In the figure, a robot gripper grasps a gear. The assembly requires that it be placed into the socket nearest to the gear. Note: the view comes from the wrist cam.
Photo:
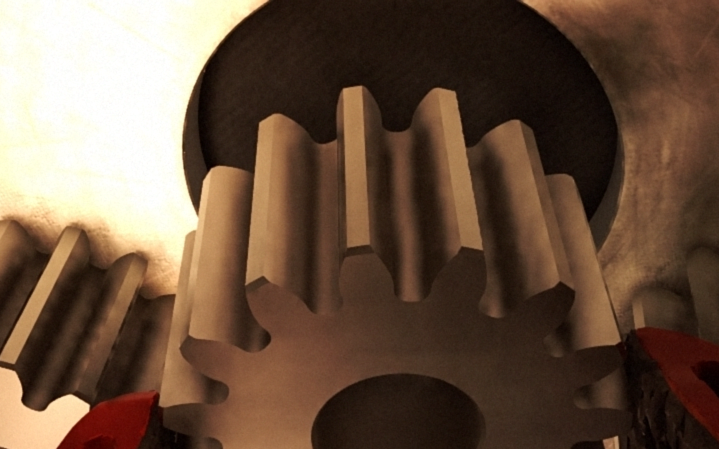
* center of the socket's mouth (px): (399, 179)
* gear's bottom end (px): (386, 260)
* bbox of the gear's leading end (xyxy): [185, 83, 586, 399]
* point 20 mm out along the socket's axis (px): (383, 287)
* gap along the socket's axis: 15 mm
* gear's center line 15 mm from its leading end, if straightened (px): (372, 354)
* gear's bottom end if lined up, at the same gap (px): (388, 256)
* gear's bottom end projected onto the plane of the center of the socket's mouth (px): (397, 183)
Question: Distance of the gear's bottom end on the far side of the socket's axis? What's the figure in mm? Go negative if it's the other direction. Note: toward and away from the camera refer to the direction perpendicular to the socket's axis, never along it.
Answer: 1
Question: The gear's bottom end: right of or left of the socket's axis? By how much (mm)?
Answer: 0 mm
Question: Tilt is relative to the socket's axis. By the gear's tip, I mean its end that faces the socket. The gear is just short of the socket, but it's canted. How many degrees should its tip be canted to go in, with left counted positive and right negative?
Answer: -8°
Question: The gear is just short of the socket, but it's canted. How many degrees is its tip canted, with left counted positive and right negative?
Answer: +8°
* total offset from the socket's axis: 1 mm
